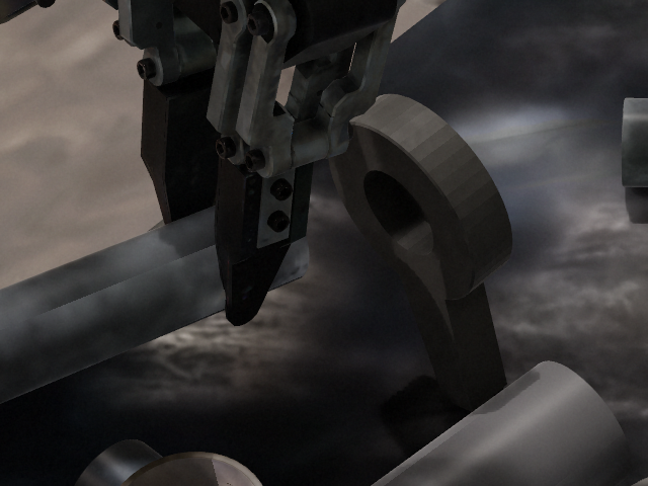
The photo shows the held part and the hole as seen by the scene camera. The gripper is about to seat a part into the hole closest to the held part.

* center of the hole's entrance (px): (398, 213)
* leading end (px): (281, 232)
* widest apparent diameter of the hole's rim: 102 px
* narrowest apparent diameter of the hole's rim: 42 px
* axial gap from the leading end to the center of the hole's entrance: 29 mm
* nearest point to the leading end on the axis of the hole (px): (318, 273)
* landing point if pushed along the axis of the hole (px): (361, 173)
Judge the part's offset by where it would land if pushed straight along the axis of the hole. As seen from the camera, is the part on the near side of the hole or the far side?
far
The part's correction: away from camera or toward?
Toward the camera.
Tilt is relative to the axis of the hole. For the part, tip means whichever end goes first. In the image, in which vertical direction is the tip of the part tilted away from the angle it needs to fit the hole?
Down
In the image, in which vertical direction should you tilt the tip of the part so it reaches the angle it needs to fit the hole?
Up
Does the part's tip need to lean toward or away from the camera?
It needs to lean toward the camera.
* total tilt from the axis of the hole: 14 degrees
